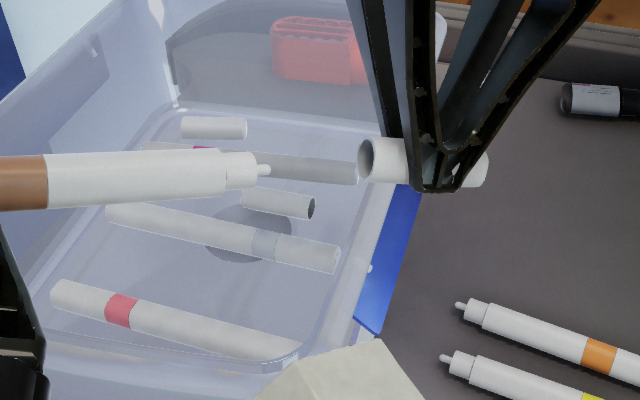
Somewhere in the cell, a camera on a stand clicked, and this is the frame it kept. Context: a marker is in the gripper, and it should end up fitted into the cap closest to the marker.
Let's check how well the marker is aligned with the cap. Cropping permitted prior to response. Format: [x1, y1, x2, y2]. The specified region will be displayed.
[140, 40, 430, 330]
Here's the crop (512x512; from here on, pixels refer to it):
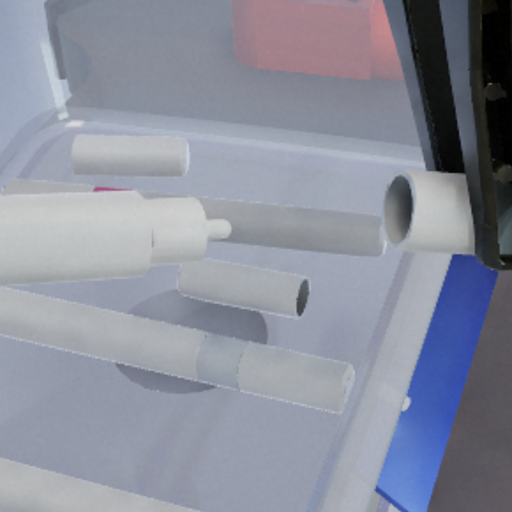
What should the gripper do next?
Tilt the marker's rear end 5.9° toward the top of the picture and 7.8° away from the viewer, pivoting on its leading end. Shift the marker 4.7 mm toward the top of the picture and 6.6 mm toward the viewer. Then slide it straight in.
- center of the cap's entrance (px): (398, 209)
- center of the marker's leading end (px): (230, 228)
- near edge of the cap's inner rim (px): (412, 210)
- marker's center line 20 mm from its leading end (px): (110, 234)
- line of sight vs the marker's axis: 65.7°
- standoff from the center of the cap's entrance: 25.7 mm
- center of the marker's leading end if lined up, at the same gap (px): (244, 199)
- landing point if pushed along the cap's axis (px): (380, 237)
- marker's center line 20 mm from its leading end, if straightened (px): (105, 220)
